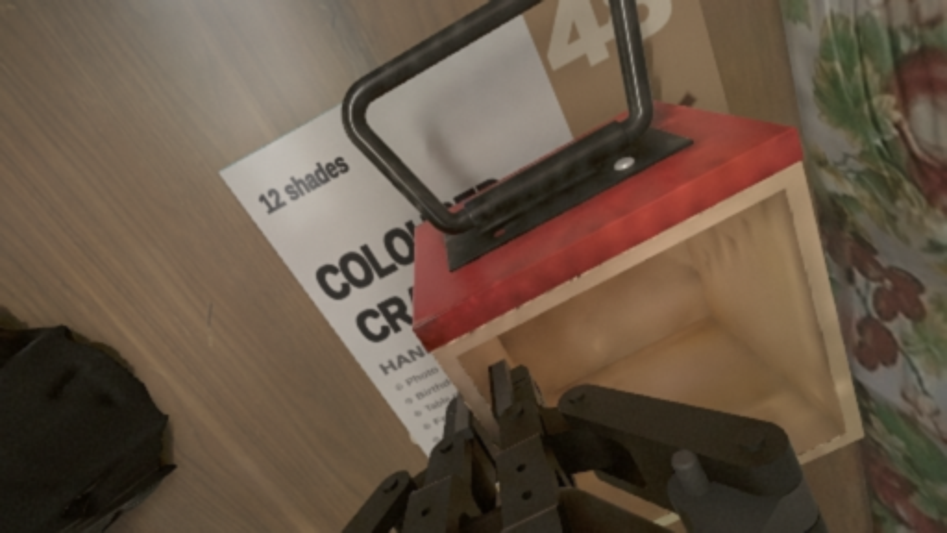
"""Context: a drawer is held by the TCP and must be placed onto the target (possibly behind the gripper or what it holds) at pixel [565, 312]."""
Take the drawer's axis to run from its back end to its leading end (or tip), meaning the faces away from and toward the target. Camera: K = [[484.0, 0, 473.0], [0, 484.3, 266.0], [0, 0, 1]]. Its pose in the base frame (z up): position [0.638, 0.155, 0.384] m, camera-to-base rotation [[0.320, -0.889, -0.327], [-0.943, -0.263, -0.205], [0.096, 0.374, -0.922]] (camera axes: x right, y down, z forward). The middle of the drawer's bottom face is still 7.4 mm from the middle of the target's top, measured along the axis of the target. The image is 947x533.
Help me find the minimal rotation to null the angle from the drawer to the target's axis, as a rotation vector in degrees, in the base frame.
[-1, 1, 0]
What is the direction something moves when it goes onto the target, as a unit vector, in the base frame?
[0.00, 0.00, -1.00]
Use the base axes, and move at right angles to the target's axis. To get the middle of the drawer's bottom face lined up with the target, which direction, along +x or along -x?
-x
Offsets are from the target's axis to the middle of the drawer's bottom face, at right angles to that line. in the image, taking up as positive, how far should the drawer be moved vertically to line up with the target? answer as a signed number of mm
-25.3 mm
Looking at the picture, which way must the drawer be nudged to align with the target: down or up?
Down
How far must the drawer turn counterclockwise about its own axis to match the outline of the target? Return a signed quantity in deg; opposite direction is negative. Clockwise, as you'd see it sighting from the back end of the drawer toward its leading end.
-1.2
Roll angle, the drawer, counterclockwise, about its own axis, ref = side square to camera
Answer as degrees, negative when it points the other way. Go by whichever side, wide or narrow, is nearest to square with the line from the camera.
-9.2
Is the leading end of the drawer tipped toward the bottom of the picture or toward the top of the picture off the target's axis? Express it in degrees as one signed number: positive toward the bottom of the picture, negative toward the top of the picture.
-1.4
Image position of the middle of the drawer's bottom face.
(580, 273)
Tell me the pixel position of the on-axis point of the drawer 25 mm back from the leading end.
(597, 296)
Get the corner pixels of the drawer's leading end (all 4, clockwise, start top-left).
(414, 226), (648, 98), (723, 313), (528, 408)
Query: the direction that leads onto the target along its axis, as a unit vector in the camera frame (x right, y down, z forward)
[-0.10, -0.37, 0.92]
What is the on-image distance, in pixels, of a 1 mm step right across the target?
1.9
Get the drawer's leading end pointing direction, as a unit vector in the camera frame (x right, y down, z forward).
[-0.10, -0.40, 0.91]
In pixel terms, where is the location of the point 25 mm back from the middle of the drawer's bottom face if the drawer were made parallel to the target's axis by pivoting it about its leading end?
(597, 295)
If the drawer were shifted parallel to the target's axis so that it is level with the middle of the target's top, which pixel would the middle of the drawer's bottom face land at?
(576, 267)
